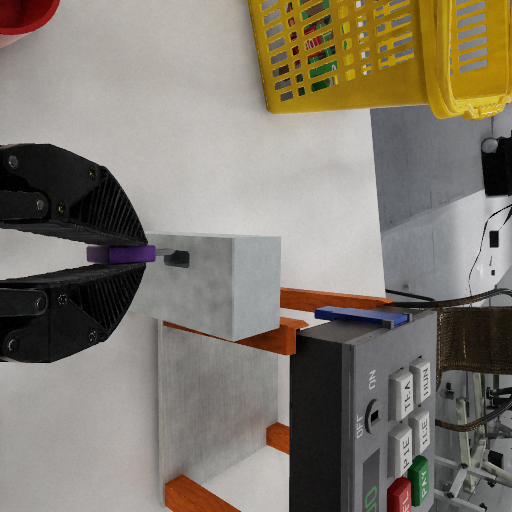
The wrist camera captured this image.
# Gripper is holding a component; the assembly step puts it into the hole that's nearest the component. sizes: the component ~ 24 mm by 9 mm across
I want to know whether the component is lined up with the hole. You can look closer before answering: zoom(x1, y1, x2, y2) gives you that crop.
zoom(70, 170, 240, 340)
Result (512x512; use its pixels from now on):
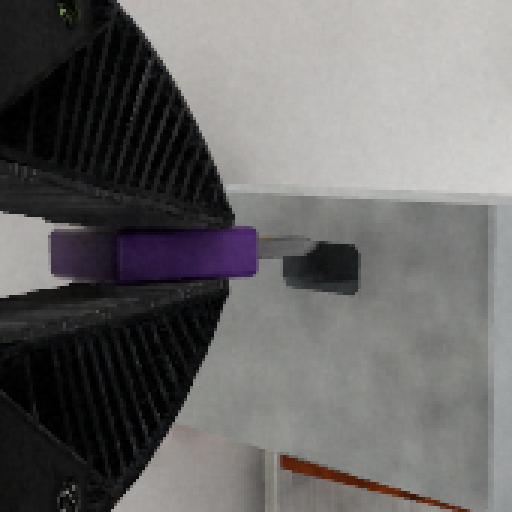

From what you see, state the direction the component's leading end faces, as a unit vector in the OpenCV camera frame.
[0.67, -0.05, 0.74]

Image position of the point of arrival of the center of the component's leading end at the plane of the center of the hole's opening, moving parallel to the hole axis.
(327, 243)

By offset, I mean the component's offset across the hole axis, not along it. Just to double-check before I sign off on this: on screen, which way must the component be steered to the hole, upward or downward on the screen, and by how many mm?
Downward, 4 mm

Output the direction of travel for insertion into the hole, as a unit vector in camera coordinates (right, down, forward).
[0.67, -0.05, 0.74]

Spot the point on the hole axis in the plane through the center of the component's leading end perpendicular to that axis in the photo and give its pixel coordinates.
(299, 268)

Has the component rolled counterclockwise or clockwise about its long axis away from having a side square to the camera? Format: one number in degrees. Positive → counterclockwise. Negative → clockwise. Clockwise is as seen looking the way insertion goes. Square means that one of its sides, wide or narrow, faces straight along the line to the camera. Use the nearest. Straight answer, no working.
-3.9

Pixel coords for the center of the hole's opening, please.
(319, 266)

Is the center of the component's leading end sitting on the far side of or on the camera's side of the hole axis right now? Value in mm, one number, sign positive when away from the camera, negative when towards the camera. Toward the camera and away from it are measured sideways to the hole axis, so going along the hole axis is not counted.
-3

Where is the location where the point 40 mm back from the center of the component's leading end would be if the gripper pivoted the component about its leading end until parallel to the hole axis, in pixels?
(108, 255)

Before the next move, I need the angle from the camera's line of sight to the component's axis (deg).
53.9°

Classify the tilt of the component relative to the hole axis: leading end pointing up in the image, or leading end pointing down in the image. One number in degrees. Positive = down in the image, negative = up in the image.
0.1

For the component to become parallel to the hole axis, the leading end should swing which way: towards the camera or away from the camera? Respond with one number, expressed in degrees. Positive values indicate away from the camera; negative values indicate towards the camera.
0.0

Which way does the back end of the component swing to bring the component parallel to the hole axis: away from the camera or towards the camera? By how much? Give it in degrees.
0.0°

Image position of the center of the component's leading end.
(306, 244)

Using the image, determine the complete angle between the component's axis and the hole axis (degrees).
0.1°
